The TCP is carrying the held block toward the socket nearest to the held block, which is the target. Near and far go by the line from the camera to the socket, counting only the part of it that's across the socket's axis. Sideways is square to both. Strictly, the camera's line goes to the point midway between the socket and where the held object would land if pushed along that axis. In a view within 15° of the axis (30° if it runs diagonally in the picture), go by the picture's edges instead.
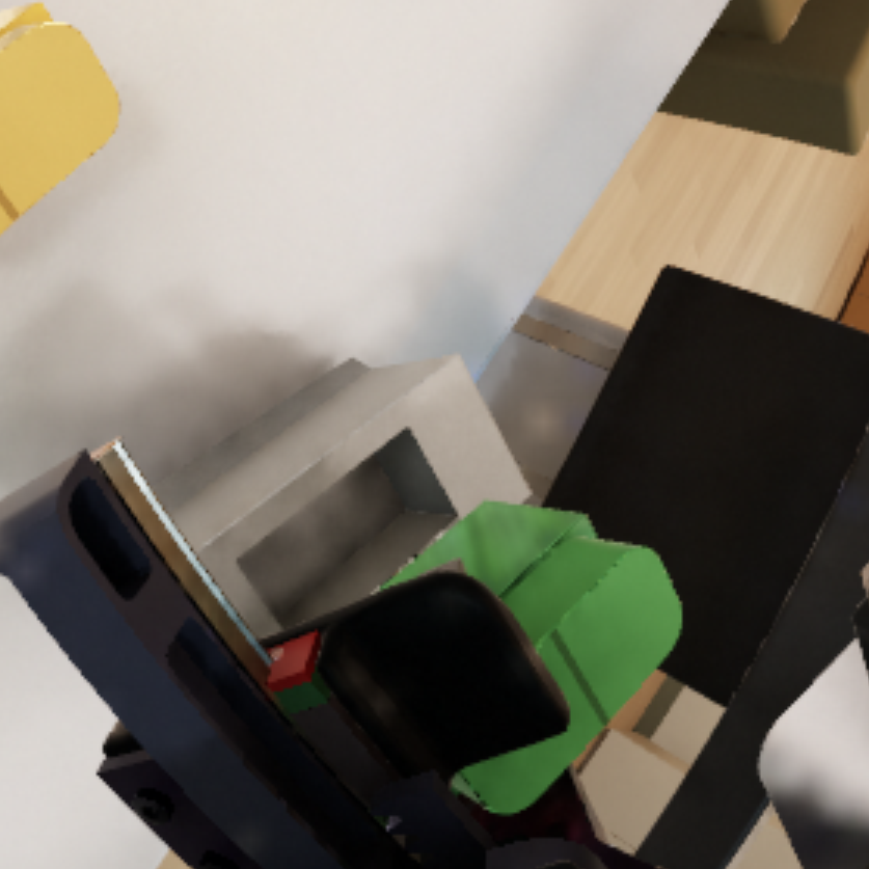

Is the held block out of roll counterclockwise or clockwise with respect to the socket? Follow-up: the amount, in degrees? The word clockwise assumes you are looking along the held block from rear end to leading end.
0°
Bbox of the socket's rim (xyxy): [234, 425, 459, 655]
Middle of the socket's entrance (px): (355,537)
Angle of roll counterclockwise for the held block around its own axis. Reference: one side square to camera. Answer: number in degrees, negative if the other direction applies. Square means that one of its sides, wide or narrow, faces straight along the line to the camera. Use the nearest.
-29
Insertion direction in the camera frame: [-0.63, 0.08, 0.77]
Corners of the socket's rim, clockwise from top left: (234,560), (408,425), (459,515), (301,655)
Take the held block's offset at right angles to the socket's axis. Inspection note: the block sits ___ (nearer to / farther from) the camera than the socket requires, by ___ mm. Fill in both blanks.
Farther from, 11.3 mm
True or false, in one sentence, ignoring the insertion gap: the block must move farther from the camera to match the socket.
False, it must not move farther from the camera.
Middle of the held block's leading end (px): (428,619)
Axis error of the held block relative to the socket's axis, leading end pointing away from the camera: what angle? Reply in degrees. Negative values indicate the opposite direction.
3
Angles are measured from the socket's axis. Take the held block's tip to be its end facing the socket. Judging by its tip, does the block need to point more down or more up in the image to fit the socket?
down
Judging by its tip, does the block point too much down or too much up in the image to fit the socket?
up
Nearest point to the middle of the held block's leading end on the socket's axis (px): (407,547)
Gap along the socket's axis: 25.9 mm
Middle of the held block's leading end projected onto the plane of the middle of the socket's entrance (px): (375,602)
